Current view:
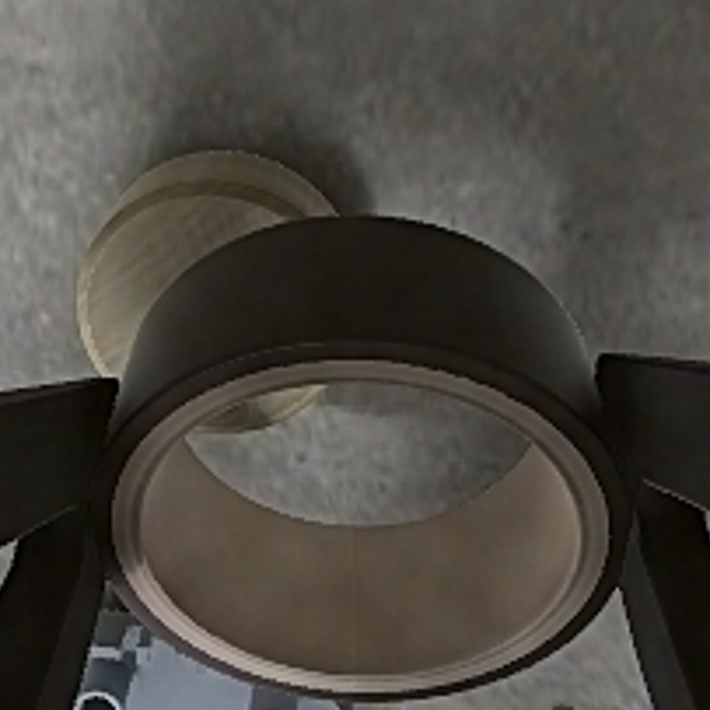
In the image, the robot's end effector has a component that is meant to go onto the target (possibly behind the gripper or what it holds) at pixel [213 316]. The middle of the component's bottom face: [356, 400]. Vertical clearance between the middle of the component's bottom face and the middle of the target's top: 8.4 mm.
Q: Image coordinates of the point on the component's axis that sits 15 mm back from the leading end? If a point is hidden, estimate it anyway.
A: [356, 526]
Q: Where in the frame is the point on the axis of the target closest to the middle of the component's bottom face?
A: [201, 356]
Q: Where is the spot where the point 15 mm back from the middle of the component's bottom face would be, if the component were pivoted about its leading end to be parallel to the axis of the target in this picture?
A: [357, 498]
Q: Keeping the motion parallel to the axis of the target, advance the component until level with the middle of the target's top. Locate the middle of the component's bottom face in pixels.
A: [356, 356]
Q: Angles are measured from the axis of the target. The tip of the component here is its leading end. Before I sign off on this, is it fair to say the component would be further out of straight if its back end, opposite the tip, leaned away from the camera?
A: Yes
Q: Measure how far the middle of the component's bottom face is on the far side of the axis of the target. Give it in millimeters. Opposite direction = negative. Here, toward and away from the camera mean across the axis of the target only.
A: +2.7
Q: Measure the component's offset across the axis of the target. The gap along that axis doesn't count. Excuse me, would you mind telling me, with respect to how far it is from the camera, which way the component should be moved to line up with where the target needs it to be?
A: Nearer the camera
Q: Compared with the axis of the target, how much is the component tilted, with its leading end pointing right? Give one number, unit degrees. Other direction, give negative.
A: -2
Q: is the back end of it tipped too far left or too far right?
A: right
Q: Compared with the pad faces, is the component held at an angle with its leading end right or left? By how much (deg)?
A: 0 degrees
